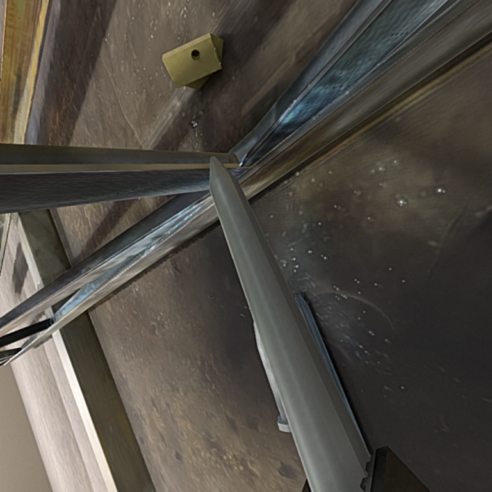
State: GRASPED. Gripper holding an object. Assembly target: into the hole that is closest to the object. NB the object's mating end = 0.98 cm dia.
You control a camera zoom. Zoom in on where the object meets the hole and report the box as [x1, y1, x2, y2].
[50, 0, 280, 230]
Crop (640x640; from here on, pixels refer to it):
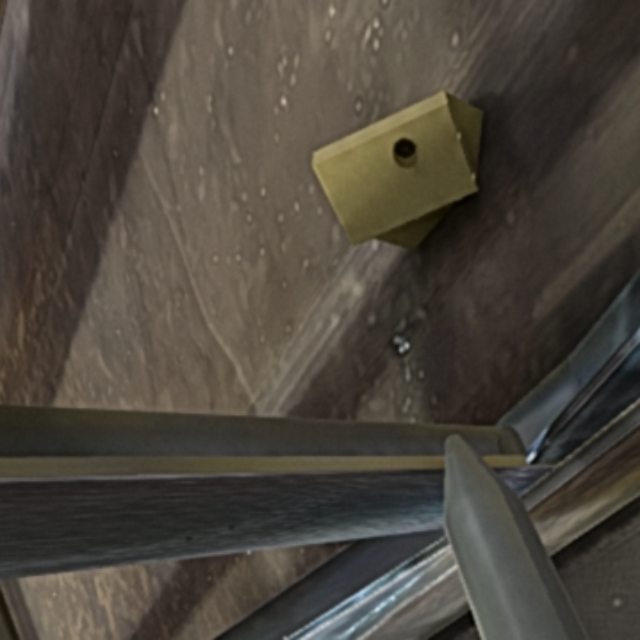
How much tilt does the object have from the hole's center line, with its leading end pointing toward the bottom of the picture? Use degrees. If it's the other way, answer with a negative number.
+3
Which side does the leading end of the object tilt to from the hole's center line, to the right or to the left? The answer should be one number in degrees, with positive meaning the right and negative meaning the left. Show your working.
Leading end at (453, 440)
50 mm back along its center line: (503, 564)
If it were straight, that would be at (475, 578)
The difference has a component of 29.0 px to the right
At about 4.91 px/mm, that's 29.0 / 4.91 = 5.9 mm
Its back end leans asin(5.9 / 50) = 7° that way, so its leading end points to the left
=> -7
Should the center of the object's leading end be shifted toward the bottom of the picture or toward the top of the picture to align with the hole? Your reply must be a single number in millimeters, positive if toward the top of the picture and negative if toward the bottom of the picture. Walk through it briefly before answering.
Leading end at (453, 440), hole at (405, 153)
Gap along the axis ≈ 221.2 mm
Pushed straight in, it lands at (406, 154)
Its miss has a component of 0.9 px toward the bottom of the picture
Scale that way ≈ 2.78 px/mm
Offset = 0.9 / 2.78 = 0.3 mm
=> +0.3
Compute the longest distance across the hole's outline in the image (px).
31 px
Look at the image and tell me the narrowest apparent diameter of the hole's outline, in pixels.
26 px
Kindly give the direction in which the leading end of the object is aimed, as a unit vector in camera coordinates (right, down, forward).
[-0.29, -0.72, 0.64]
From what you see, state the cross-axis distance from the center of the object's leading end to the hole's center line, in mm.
0.5 mm
